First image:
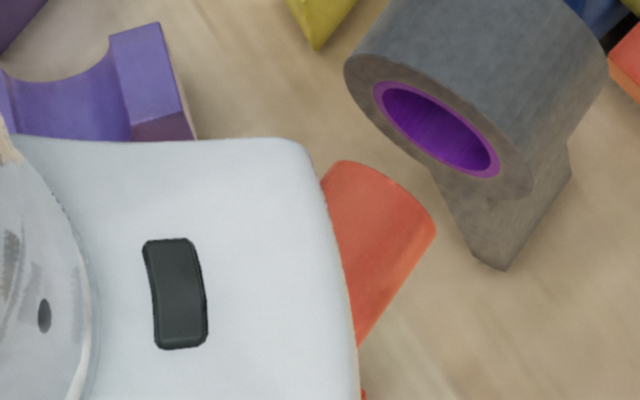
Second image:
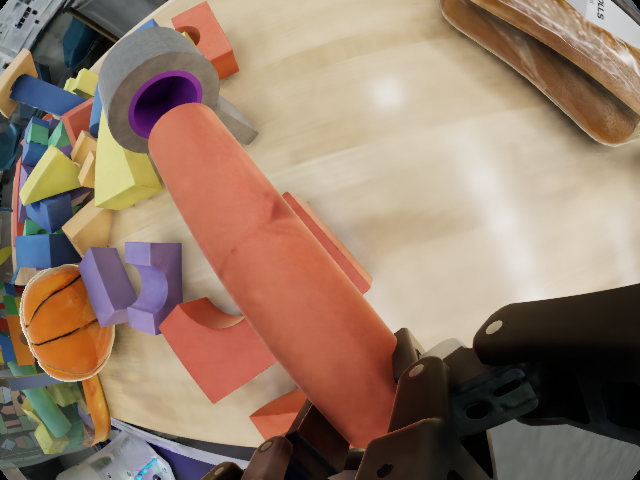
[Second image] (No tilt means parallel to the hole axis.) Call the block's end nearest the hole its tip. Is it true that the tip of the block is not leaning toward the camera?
Yes

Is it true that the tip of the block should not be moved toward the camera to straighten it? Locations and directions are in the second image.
No

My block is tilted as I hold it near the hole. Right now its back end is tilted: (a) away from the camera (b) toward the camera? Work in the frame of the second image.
b
